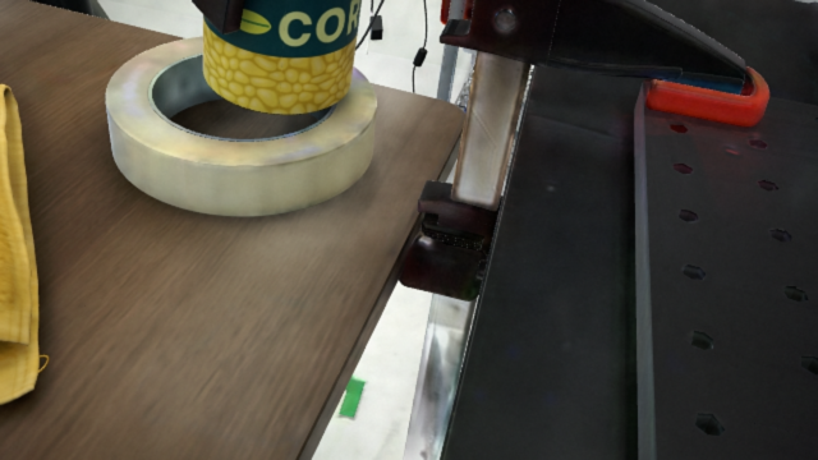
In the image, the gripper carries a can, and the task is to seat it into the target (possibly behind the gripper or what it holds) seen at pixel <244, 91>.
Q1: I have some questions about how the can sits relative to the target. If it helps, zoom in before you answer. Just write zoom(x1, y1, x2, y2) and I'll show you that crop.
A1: zoom(40, 0, 410, 370)
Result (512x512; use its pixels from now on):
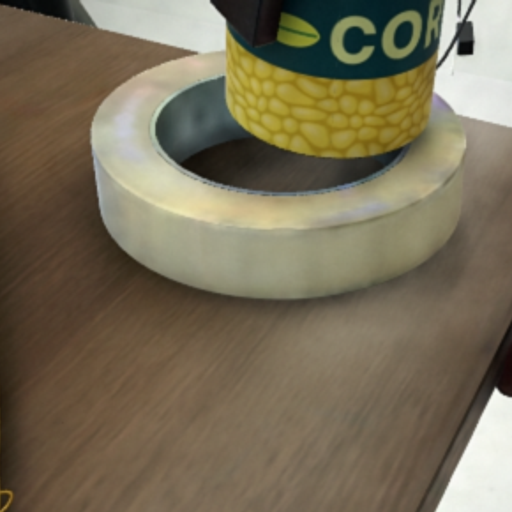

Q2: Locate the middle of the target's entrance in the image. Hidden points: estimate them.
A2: (283,126)

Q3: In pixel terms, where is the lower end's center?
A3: (329,101)

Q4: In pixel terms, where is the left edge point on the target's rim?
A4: (154,122)

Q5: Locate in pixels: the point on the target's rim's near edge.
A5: (281,192)

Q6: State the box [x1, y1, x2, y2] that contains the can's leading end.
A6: [225, 50, 429, 159]

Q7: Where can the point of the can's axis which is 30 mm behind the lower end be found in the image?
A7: (335,15)

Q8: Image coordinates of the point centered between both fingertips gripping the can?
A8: (340,15)

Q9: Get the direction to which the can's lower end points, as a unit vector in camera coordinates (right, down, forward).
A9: [-0.16, 0.74, 0.65]

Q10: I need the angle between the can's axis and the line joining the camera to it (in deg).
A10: 58 degrees

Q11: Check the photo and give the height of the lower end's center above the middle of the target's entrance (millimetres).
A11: 4.8 mm

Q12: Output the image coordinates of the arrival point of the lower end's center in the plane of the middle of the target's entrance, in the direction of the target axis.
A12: (329,115)

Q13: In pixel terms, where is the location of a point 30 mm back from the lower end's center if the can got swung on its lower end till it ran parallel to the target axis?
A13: (330,11)

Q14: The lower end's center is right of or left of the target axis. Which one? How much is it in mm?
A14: Right, 14.2 mm

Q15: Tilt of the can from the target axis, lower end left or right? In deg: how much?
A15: Left, 2 degrees

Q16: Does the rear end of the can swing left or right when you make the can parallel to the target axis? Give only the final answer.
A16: Left

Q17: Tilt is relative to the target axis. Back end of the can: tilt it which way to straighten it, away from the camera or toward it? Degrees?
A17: Away from the camera, 4°

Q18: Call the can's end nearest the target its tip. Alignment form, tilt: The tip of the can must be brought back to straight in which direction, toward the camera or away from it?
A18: The tip must be brought back 4° toward the camera.

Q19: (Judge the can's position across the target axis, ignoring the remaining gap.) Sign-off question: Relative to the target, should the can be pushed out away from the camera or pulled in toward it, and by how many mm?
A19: In toward the camera, 8.2 mm

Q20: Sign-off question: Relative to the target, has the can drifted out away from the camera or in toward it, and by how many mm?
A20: Out away from the camera, 8.2 mm

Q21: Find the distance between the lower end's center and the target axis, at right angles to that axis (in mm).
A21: 16.4 mm
